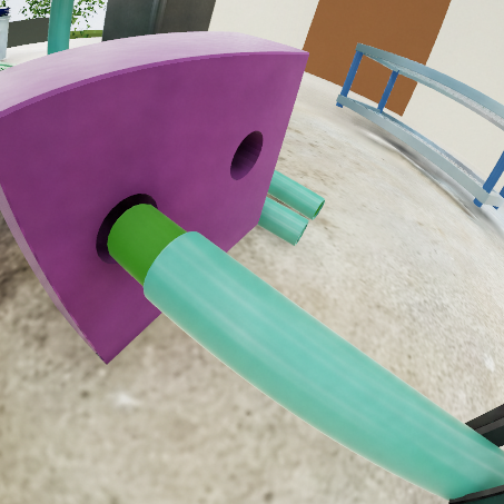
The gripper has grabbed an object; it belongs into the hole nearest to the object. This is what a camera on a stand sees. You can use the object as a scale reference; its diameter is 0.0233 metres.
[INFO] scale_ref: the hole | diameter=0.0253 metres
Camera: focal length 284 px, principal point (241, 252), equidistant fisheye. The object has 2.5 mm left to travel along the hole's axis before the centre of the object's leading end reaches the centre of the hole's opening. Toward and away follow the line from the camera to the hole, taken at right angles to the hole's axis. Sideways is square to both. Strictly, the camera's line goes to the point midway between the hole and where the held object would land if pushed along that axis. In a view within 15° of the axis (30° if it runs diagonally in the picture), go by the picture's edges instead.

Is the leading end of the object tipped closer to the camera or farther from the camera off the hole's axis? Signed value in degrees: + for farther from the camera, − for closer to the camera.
-2

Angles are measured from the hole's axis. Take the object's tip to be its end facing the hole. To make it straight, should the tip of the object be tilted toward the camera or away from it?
The tip should be tilted 2° away from the camera.

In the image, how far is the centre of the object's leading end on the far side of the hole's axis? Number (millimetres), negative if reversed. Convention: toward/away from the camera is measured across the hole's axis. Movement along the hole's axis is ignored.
-1.7

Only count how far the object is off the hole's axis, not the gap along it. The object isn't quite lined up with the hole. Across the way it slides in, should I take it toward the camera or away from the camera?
away

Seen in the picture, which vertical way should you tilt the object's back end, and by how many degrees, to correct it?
Up, 2°

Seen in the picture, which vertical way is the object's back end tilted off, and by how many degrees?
Down, 2°

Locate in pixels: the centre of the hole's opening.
(128, 230)

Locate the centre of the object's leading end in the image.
(131, 230)

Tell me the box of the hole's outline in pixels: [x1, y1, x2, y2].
[95, 193, 157, 263]

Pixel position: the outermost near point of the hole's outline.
(108, 213)

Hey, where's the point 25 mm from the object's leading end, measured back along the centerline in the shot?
(191, 280)

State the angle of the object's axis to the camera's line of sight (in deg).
56

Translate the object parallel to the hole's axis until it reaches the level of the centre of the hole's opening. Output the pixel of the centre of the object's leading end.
(127, 226)

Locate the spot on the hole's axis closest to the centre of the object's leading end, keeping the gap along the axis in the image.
(133, 234)

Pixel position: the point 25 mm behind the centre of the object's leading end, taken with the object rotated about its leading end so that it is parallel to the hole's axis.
(192, 278)
